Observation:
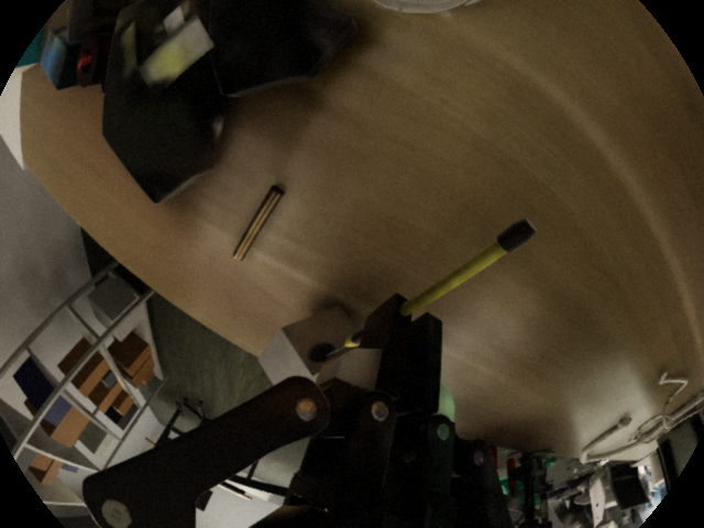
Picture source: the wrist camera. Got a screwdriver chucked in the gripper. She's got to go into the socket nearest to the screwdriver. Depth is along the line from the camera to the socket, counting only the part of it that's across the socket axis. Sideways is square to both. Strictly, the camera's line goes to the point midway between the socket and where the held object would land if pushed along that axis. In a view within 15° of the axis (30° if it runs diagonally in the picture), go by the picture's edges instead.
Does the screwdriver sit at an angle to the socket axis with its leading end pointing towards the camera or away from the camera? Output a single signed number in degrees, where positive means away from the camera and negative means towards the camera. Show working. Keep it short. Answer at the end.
Leading end at x=325, y=356
50 mm back along its center line: x=381, y=324
If it were straight, that would be at x=382, y=304
The difference has a component of 13.1 px towards the camera
At about 1.47 px/mm, that's 13.1 / 1.47 = 8.9 mm
Its rear end leans asin(8.9 / 50) = 10° that way, so its leading end points away from the camera
Answer: 10
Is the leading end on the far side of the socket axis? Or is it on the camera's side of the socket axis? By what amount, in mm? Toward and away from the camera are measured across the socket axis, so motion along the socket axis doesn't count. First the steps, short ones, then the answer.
Leading end at x=325, y=356, socket at x=322, y=352
Gap along the axis ≈ 6.6 mm
Pushed straight in, it lands at x=319, y=361
Its miss has a component of 7.8 px towards the camera
Scale that way ≈ 1.38 px/mm
Offset = 7.8 / 1.38 = 5.7 mm
Answer: Camera's side, 5.7 mm
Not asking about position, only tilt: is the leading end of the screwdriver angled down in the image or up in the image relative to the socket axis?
Up
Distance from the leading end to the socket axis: 6.2 mm
